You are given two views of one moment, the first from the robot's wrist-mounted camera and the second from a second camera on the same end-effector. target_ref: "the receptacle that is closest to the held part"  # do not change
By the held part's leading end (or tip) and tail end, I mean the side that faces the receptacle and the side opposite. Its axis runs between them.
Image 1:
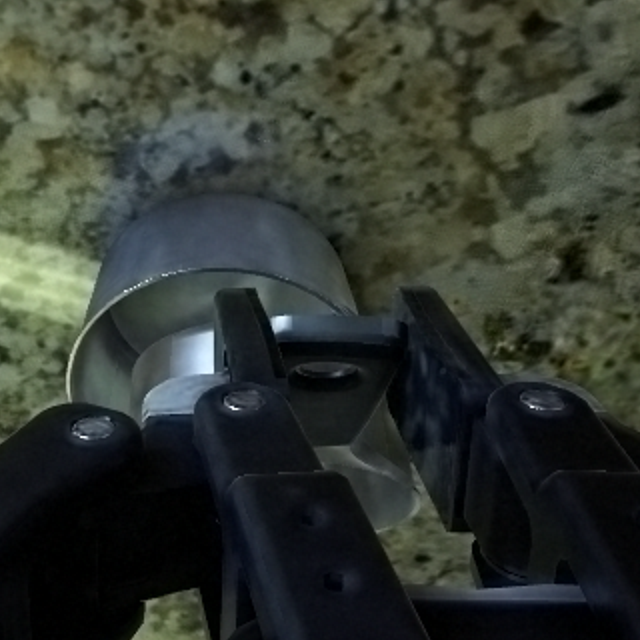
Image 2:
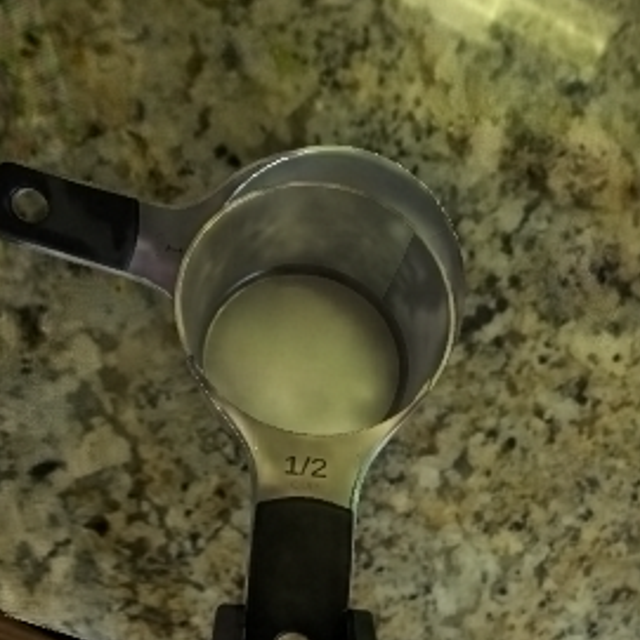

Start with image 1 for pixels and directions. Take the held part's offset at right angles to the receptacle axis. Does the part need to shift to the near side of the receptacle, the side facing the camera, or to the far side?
far
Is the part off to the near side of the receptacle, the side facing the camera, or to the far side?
near
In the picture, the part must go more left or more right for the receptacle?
More left
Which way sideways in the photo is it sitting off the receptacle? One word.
right
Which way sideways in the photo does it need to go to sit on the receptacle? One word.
left
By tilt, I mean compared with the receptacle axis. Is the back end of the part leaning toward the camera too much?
No
